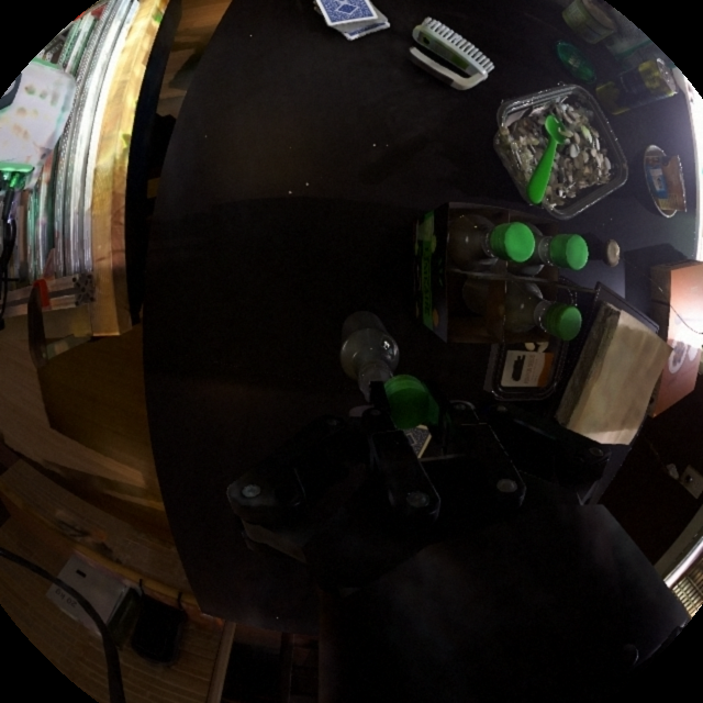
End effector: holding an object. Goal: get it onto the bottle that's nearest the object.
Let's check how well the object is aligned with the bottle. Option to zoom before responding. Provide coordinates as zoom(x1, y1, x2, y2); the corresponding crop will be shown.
zoom(330, 320, 440, 430)
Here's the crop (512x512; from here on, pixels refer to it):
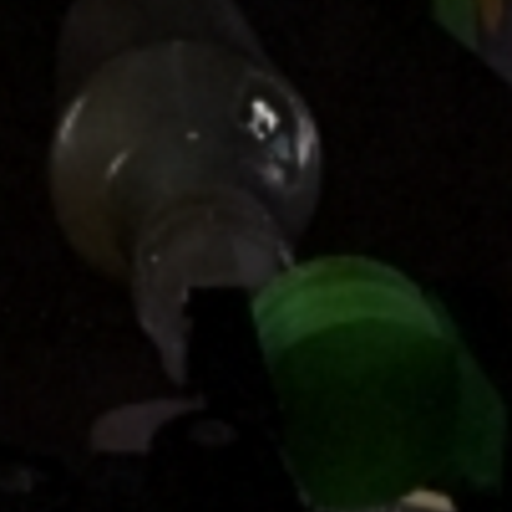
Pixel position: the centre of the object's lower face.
(334, 350)
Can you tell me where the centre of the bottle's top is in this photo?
(228, 336)
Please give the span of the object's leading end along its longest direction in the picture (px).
205 px
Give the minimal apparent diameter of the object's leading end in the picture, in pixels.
179 px
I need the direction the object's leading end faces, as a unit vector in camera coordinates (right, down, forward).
[-0.02, -0.31, 0.95]
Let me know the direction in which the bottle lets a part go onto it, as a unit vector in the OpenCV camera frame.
[-0.03, -0.31, 0.95]
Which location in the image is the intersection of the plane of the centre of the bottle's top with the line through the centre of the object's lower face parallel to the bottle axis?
(305, 279)
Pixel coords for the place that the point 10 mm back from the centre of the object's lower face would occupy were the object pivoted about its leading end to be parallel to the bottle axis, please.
(350, 389)
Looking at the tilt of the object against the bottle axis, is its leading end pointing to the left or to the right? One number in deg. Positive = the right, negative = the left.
0.3
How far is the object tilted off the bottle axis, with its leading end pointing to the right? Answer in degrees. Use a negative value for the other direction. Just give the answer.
0.3
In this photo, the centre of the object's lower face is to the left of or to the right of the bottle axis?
right
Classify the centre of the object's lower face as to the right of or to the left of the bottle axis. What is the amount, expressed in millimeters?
right, 12.6 mm
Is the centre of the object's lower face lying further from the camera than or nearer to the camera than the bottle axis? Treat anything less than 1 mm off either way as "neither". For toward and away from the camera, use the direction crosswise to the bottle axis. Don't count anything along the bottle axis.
nearer
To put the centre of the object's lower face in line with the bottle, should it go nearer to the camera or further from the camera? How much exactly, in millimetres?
further, 4.4 mm
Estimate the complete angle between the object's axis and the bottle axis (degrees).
0.4 deg
